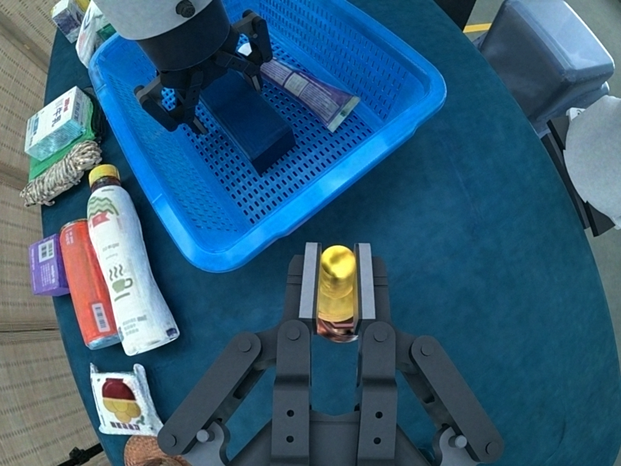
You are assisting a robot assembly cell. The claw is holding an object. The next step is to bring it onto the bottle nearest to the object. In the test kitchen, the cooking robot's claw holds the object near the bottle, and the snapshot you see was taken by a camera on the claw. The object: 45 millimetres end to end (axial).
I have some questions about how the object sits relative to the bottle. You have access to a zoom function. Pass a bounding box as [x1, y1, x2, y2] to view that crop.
[270, 220, 410, 360]
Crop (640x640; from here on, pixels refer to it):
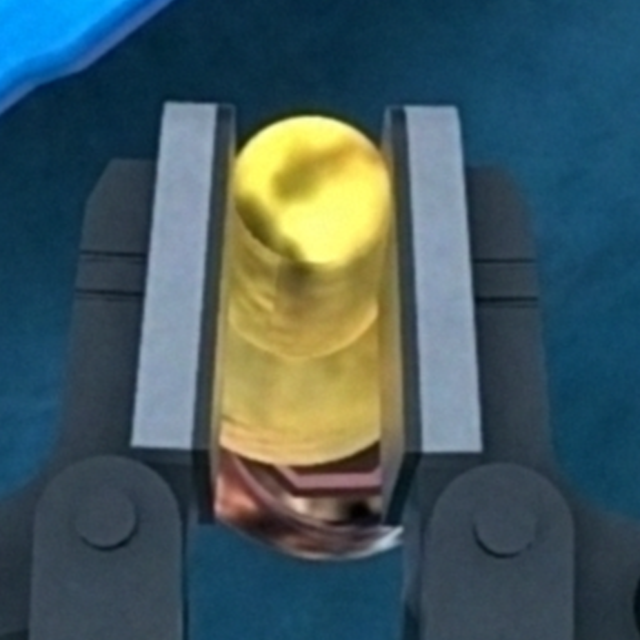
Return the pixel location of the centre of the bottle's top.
(336, 392)
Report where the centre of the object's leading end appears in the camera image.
(294, 330)
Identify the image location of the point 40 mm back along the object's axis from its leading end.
(309, 208)
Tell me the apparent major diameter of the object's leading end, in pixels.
281 px
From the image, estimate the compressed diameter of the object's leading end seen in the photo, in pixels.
264 px
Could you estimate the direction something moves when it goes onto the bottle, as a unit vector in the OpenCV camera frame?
[0.07, 0.18, 0.98]
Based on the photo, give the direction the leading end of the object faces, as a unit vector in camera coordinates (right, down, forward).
[0.03, 0.48, 0.88]
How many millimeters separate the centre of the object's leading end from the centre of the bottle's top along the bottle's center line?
Hard to tell when looking along the axis: roughly 2 to 21 mm. A side view would help.
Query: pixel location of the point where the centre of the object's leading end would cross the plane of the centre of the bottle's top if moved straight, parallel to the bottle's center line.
(294, 329)
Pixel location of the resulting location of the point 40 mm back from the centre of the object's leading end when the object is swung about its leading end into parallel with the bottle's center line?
(295, 331)
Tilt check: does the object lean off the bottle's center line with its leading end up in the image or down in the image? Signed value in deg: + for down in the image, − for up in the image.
18
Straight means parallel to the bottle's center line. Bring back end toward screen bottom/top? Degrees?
Toward screen bottom, 18°
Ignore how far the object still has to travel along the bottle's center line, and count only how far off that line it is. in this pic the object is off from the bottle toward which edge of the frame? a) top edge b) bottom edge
a
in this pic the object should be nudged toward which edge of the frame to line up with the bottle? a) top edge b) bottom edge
b
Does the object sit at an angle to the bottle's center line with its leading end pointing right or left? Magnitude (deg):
left, 2°
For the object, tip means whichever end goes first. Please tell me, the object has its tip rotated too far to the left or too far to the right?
Too far to the left.
